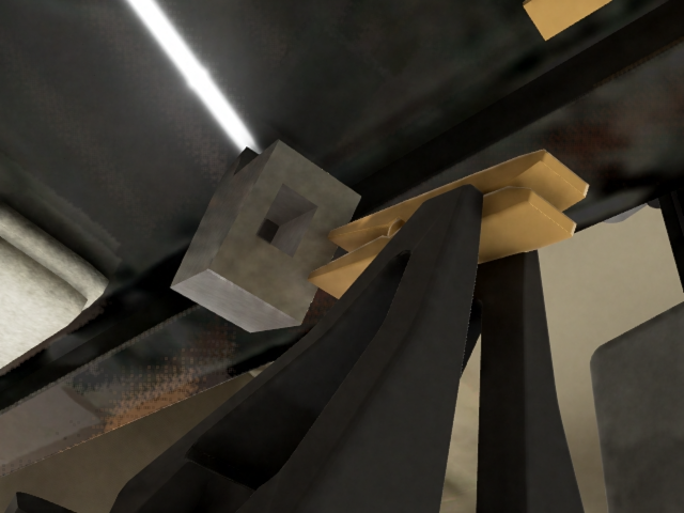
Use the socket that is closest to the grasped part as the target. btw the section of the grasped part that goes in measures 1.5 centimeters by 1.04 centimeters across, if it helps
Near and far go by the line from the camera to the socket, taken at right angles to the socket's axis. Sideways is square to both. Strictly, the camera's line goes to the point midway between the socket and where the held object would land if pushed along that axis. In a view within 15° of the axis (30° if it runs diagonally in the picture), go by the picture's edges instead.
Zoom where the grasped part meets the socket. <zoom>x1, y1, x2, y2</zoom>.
<zoom>210, 150, 450, 390</zoom>
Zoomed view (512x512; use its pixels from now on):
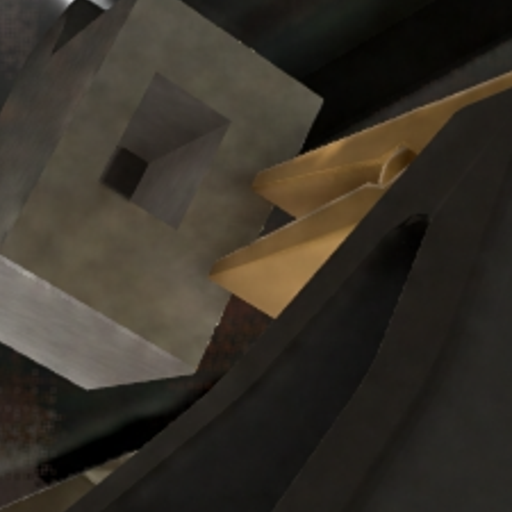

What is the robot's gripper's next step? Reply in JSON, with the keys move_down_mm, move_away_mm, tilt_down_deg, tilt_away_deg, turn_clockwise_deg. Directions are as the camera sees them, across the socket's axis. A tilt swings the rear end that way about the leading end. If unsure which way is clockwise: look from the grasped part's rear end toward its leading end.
{"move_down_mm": -15.3, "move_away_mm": -7.5, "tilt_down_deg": 0, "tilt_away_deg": 0, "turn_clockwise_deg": 0}

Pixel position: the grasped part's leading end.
[267, 246]

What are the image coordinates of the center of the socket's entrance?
[166, 150]

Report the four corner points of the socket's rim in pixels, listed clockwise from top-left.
[156, 71], [231, 121], [177, 230], [97, 181]

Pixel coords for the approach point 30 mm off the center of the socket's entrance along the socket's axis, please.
[281, 91]

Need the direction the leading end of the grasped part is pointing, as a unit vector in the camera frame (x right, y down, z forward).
[-0.45, 0.15, 0.88]

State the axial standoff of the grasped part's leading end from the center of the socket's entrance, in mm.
0.5 mm

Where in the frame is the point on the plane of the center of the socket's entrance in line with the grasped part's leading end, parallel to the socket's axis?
[265, 246]

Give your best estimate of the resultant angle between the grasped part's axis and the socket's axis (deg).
0.4°
